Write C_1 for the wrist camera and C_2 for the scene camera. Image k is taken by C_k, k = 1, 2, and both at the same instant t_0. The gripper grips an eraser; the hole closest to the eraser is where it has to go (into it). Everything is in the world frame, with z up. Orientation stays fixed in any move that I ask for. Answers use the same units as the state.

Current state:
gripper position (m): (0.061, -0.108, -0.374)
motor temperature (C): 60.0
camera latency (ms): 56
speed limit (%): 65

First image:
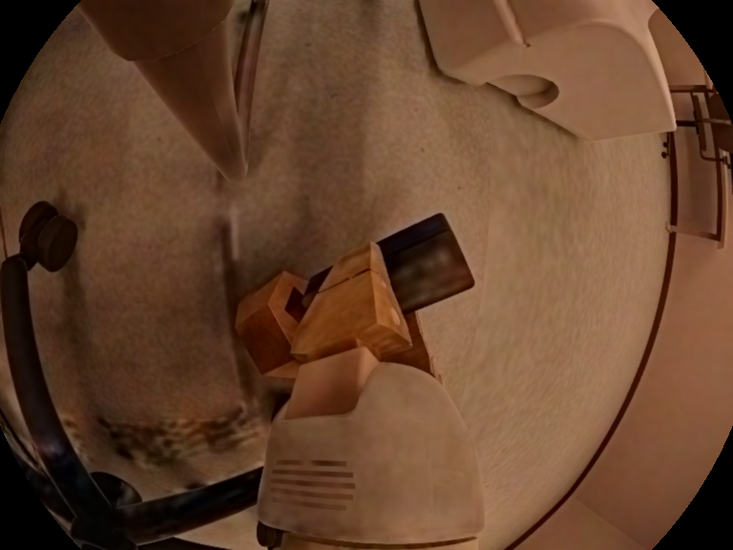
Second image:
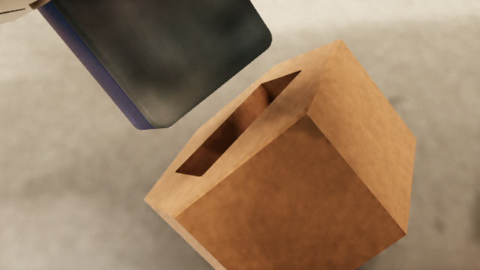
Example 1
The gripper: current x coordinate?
0.061 m
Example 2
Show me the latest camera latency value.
56 ms
